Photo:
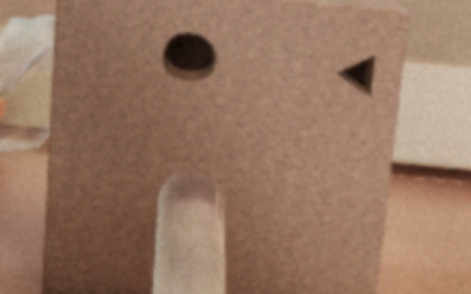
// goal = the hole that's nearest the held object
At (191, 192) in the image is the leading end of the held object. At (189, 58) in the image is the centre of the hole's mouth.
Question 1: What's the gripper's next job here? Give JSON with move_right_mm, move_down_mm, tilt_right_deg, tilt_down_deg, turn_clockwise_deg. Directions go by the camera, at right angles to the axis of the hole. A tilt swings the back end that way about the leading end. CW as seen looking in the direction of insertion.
{"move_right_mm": -2.7, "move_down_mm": -4.6, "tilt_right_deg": 0, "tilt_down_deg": -17, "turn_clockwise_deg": 0}
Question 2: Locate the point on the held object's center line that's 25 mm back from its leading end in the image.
(189, 265)
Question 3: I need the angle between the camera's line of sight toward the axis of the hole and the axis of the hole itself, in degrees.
7°
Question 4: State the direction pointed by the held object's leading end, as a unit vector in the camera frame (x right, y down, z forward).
[-0.06, -0.59, 0.81]
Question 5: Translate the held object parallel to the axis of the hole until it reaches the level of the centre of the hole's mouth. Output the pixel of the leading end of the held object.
(200, 76)
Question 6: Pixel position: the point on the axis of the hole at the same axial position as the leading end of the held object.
(174, 167)
